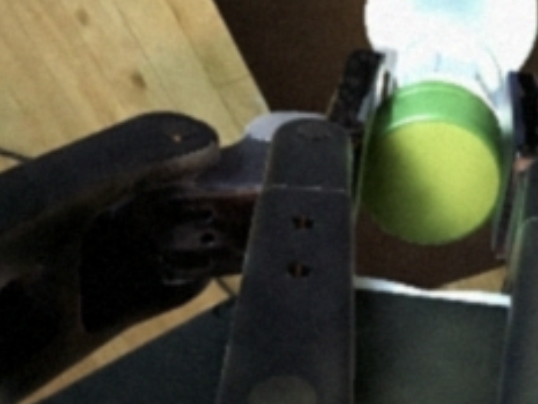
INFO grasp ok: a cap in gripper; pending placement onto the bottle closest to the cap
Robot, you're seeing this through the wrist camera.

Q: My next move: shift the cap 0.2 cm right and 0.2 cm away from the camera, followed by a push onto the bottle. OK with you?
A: No. That move goes the wrong way. Move the cap 0.2 cm right and 0.2 cm toward the camera. Then guide it straight on.
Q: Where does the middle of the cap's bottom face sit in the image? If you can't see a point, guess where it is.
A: (434, 143)
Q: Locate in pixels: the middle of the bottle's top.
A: (444, 120)
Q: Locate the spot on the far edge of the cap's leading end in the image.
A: (429, 203)
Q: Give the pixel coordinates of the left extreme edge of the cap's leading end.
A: (365, 138)
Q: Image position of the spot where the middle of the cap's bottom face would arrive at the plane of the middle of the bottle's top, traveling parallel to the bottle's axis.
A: (436, 127)
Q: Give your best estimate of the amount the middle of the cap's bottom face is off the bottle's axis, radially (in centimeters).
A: 0.2 cm
